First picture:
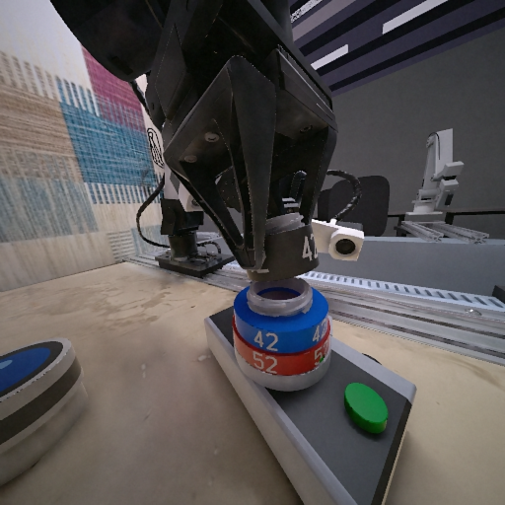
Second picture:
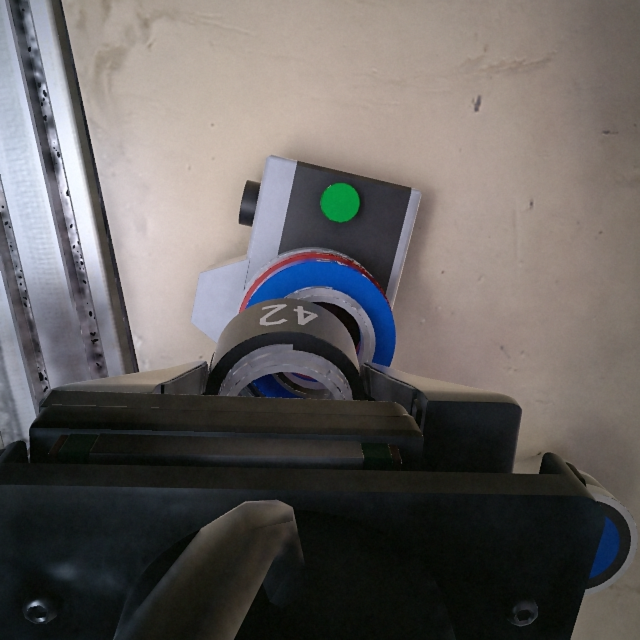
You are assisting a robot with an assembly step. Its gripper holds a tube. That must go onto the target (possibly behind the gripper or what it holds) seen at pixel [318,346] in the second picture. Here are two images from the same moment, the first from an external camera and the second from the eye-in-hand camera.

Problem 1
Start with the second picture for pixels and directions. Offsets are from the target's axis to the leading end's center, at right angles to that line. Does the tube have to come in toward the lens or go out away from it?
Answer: in
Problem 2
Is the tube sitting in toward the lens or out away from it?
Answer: out
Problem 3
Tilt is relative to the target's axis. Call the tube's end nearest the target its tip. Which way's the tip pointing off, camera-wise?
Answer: Toward the camera.
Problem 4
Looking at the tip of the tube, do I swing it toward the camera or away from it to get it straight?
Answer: Away
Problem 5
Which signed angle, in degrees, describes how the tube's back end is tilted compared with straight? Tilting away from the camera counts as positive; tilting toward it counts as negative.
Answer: +13°
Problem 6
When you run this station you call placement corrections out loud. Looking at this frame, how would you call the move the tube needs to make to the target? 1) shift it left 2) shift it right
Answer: 2
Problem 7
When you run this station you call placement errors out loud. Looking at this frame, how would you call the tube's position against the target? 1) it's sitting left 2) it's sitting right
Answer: 1
